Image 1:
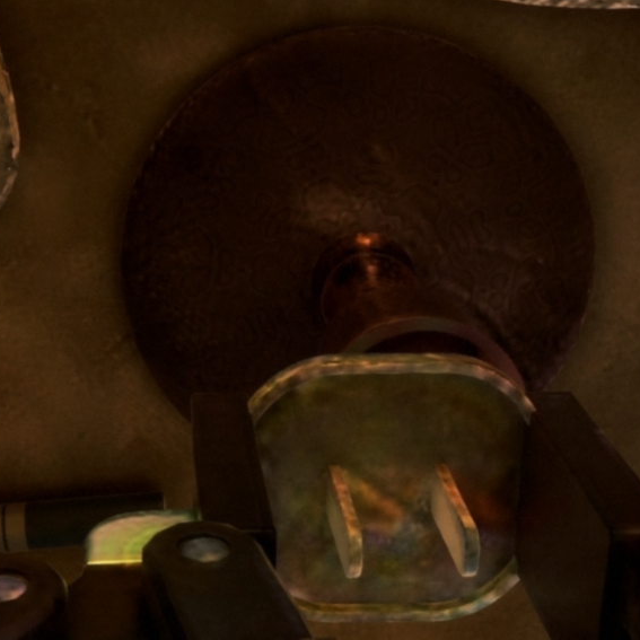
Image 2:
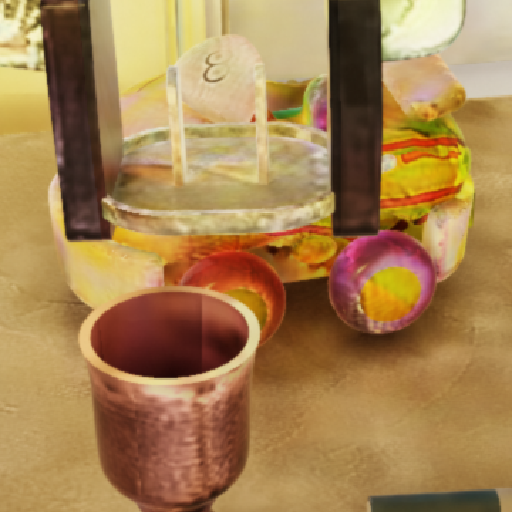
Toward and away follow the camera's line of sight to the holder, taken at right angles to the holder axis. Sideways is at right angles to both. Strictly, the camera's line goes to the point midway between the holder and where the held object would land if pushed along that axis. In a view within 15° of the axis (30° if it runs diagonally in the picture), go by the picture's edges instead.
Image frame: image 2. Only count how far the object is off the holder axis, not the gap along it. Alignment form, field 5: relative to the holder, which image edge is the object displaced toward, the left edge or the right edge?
Right edge
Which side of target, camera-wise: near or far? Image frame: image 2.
Near.
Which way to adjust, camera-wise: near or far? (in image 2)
Far.
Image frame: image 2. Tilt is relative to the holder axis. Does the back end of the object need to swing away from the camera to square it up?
No
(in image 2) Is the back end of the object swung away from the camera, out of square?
Yes
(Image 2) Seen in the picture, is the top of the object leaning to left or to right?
left
